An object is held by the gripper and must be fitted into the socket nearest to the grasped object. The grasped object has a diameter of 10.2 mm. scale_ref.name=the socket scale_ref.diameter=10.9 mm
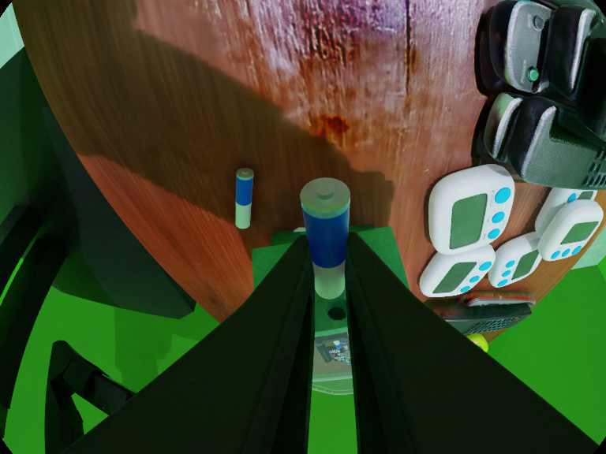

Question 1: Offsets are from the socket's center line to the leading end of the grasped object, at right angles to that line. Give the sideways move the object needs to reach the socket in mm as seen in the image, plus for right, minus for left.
+3.7 mm

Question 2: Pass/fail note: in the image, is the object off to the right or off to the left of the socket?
Off to the left

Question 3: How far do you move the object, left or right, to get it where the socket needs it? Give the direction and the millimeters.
3.7 mm right

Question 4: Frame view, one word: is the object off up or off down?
up

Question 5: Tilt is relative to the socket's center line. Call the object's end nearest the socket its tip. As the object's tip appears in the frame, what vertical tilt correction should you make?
Tip tilted up

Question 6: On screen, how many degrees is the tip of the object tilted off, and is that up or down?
10°, down
